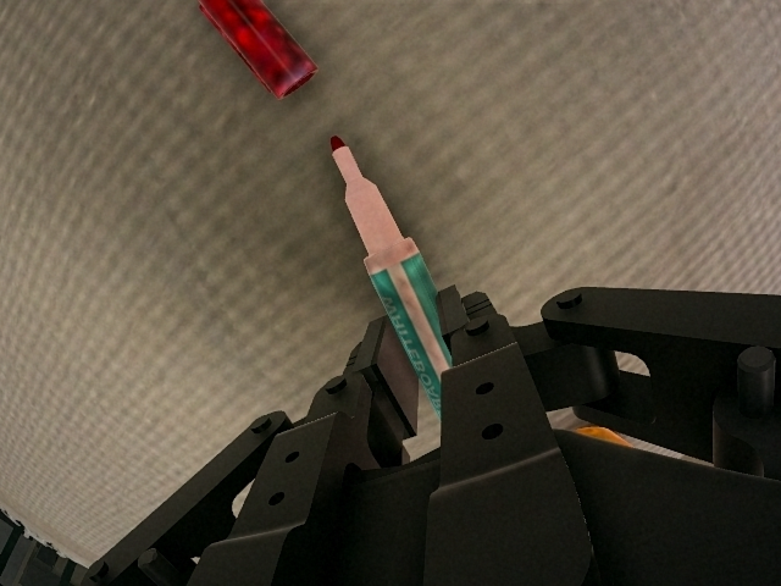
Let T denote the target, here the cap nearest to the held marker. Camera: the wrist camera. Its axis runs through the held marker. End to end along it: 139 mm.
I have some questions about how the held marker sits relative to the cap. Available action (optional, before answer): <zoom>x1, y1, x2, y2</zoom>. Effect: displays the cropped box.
<zoom>200, 60, 400, 260</zoom>
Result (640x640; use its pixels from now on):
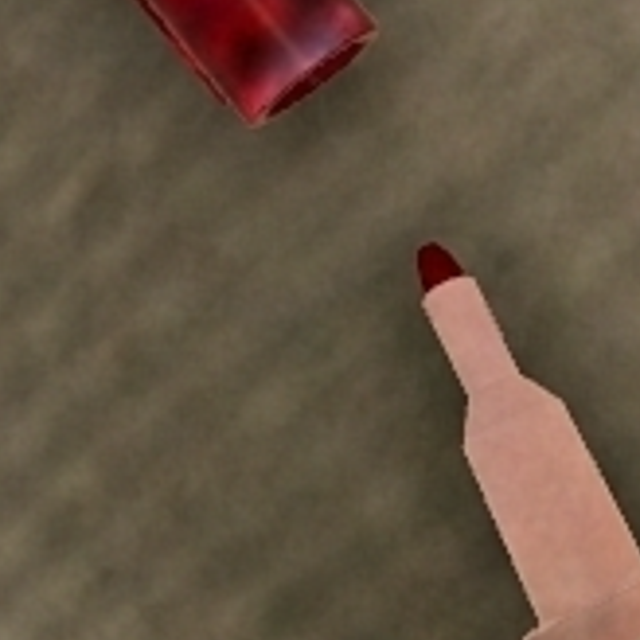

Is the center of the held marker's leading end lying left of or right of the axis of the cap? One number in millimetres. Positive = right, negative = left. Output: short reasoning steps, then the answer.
Leading end at (427, 247), cap at (316, 78)
Gap along the axis ≈ 19.7 mm
Pushed straight in, it lands at (298, 86)
Its miss has a component of 18.4 px left
Scale that way ≈ 10.76 px/mm
Offset = 18.4 / 10.76 = 1.7 mm
Answer: -1.7

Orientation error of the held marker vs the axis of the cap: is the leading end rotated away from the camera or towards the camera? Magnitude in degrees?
Away, 18 deg
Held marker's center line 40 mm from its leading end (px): (611, 630)
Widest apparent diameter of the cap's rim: 122 px
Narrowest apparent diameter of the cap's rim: 15 px
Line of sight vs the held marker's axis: 74 deg
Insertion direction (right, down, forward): [-0.58, -0.71, -0.40]
